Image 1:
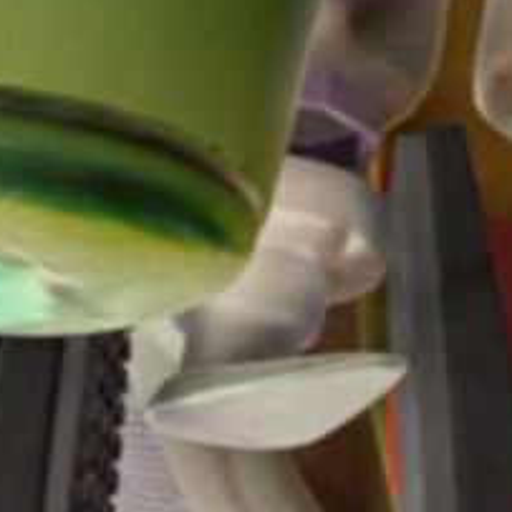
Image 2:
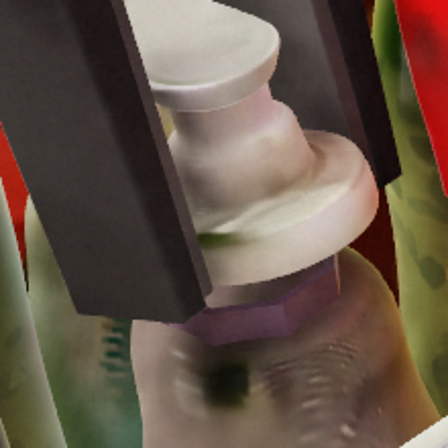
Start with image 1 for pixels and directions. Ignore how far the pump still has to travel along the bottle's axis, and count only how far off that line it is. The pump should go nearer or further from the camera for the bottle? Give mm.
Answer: Nearer, 6.0 mm.
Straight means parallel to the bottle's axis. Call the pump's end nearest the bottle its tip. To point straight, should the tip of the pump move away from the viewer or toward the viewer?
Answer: toward
